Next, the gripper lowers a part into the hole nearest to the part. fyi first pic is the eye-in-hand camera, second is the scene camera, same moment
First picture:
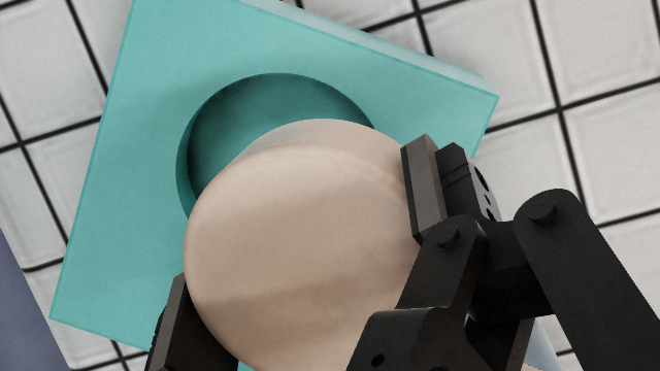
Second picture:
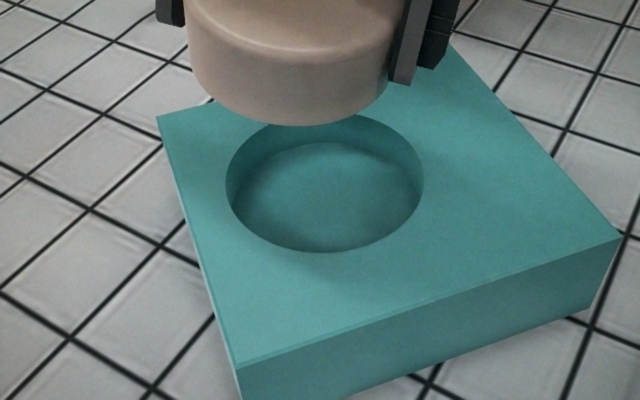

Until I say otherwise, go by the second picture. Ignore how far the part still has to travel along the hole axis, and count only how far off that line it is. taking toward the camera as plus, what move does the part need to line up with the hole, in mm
+15.5 mm
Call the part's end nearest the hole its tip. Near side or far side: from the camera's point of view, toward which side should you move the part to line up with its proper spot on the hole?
Near side
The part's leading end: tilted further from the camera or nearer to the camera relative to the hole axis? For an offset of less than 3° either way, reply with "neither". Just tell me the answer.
further
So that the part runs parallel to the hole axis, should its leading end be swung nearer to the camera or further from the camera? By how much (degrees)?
nearer, 6.0°
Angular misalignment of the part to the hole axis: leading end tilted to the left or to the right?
left
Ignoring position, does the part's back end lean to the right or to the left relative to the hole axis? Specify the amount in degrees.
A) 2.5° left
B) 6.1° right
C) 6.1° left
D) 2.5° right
B
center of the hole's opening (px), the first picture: (281, 179)
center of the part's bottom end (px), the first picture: (329, 234)
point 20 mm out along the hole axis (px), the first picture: (273, 199)
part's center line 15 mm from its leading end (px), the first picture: (317, 257)
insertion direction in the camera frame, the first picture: [0.05, -0.30, 0.95]
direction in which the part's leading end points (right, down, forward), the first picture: [0.19, -0.32, 0.93]
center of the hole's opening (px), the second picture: (324, 175)
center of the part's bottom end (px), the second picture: (292, 52)
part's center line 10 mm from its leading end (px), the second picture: (294, 26)
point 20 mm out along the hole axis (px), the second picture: (322, 130)
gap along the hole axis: 39.2 mm
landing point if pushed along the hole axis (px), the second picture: (299, 145)
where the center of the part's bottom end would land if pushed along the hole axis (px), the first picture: (335, 189)
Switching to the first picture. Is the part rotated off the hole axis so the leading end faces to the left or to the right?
right
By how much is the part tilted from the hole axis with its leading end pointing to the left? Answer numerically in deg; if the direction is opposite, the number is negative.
-7.9
